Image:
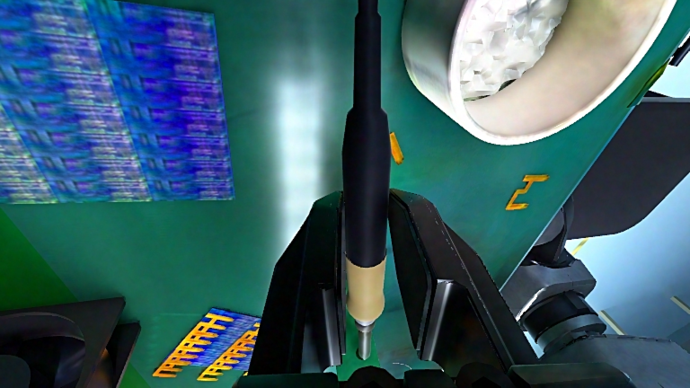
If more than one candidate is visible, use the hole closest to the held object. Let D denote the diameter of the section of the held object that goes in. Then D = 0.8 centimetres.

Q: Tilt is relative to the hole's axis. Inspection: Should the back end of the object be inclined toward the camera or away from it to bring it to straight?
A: The back end should be inclined 2° away from the camera.
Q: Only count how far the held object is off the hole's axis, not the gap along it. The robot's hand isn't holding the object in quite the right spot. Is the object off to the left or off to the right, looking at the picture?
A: It's off to the right.
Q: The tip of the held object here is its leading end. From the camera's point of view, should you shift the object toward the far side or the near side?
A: The far side
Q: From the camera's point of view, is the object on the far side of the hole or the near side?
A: The near side
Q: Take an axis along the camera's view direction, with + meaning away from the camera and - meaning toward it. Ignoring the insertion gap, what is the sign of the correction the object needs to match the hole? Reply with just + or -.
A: +
